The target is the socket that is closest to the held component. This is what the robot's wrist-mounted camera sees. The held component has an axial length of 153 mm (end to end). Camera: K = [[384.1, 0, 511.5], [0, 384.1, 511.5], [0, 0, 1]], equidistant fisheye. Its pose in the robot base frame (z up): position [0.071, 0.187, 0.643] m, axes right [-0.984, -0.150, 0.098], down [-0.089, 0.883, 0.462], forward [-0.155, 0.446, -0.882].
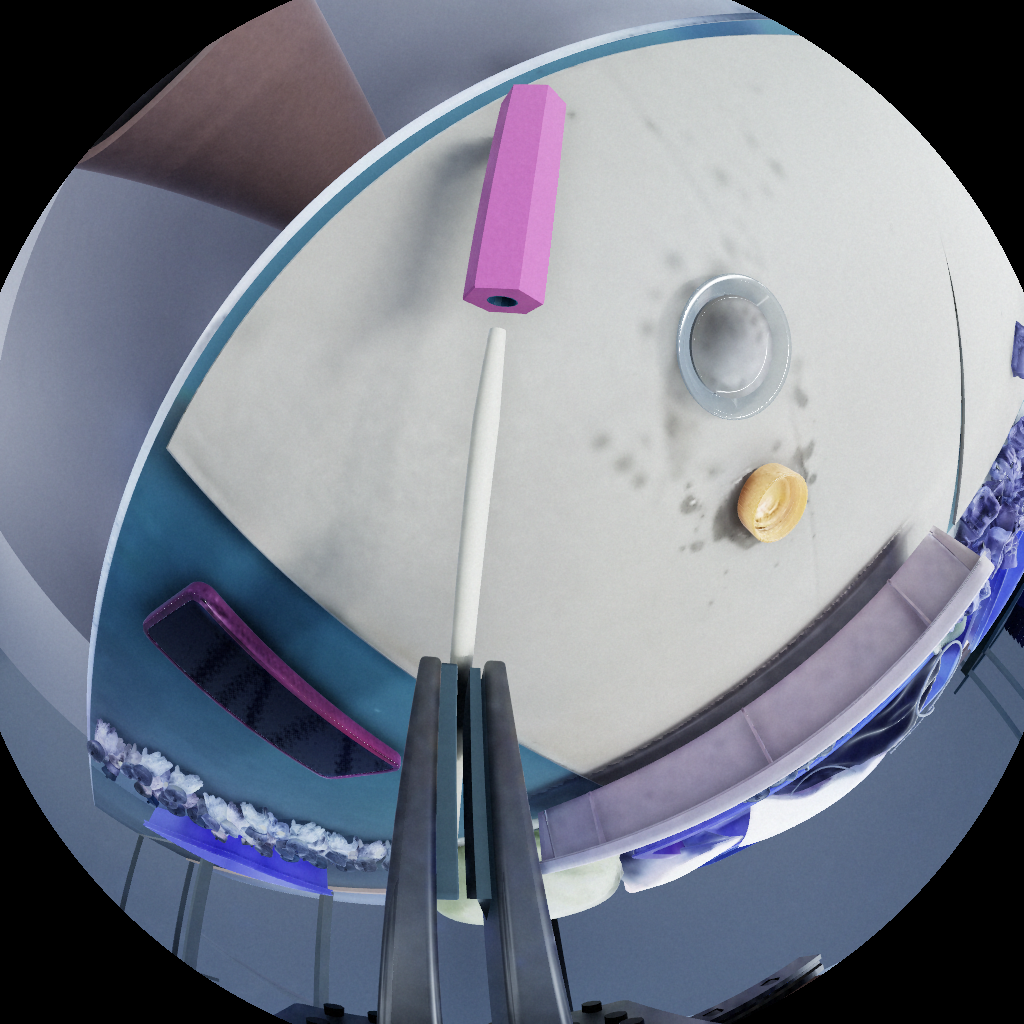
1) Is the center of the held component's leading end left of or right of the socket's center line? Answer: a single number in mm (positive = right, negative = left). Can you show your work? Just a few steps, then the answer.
Leading end at [497, 328], socket at [502, 301]
Gap along the axis ≈ 5.6 mm
Pushed straight in, it lands at [501, 302]
Its miss has a component of 0.8 px left
Scale that way ≈ 5.19 px/mm
Offset = 0.8 / 5.19 = 0.2 mm
Answer: -0.2
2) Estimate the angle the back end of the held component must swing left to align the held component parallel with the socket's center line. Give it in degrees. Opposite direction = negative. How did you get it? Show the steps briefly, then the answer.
Leading end at [497, 328]
50 mm back along its center line: [467, 586]
If it were straight, that would be at [469, 579]
The difference has a component of 1.4 px left
At about 5.05 px/mm, that's 1.4 / 5.05 = 0.3 mm
Its back end leans asin(0.3 / 50) = 0° that way
Answer: 0
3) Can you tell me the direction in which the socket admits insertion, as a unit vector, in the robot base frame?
[0.00, -0.96, -0.28]
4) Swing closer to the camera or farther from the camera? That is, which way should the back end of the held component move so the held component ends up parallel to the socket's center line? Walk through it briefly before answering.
If it were straight, the held component would be seen about 74° from end-on
It's seen about 69° from end-on
Its back end leans 74 - 69 = 5° closer to the camera, so its leading end points farther from the camera
Answer: farther
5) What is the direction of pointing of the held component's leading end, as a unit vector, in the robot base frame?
[-0.01, -0.93, -0.36]
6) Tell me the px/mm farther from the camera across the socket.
1.7
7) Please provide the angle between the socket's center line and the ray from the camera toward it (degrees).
70
